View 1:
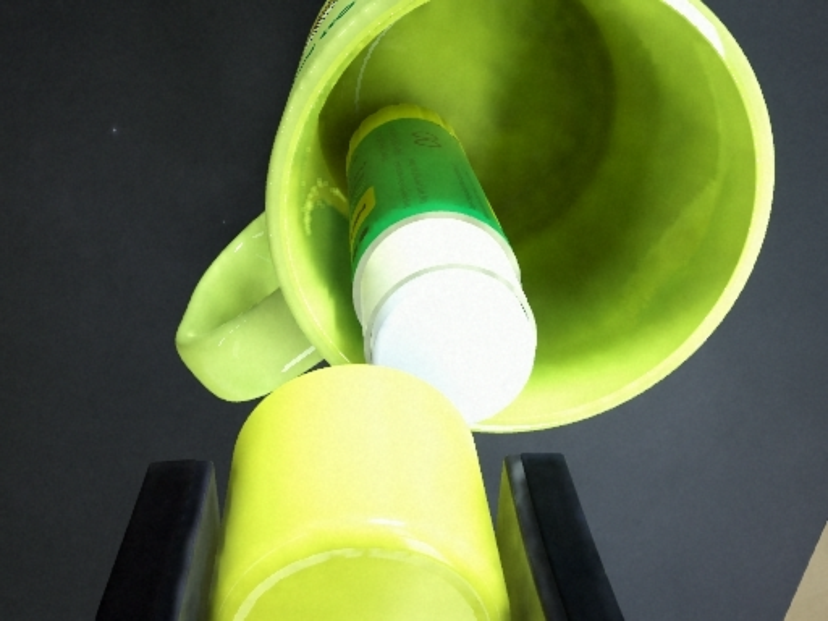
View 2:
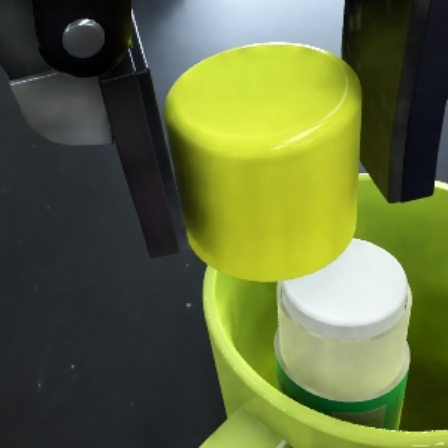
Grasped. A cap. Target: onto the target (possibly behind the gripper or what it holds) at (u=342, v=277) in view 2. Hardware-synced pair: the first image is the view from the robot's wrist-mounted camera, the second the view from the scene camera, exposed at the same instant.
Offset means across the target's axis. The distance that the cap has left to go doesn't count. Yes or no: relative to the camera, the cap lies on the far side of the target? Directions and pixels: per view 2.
No

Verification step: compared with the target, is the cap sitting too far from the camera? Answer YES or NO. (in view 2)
NO

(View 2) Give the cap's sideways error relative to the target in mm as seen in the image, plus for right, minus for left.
-13.9 mm

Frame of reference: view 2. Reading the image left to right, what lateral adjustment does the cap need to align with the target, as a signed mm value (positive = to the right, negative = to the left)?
+13.9 mm

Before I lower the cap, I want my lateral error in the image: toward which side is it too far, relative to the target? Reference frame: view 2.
The left.
